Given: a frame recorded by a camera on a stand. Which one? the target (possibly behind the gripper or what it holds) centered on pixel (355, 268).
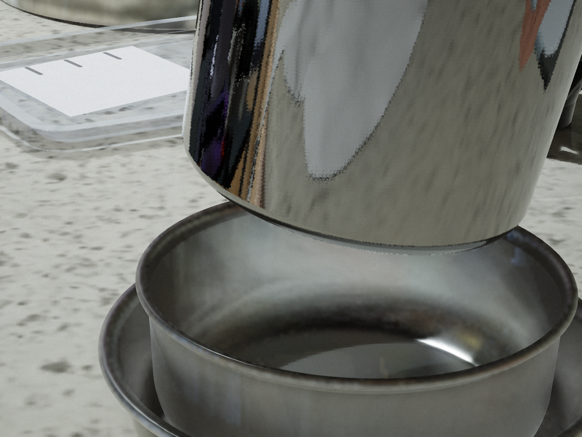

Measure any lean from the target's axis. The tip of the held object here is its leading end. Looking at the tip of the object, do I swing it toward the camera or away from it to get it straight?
Toward
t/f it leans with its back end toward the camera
true
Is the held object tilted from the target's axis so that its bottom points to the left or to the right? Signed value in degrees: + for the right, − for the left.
-9.9
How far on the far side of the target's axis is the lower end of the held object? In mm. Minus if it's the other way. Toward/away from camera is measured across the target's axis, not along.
10.8
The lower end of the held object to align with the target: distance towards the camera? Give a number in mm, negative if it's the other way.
10.8
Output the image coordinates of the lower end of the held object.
[353, 169]
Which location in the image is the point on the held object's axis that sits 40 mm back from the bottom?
[388, 22]
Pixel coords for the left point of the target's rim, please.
[147, 259]
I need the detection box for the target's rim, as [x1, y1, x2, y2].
[145, 189, 568, 376]
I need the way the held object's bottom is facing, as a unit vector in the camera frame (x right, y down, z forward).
[-0.19, 0.87, 0.46]
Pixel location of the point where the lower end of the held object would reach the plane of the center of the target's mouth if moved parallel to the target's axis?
[350, 250]
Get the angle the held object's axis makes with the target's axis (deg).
10.6°
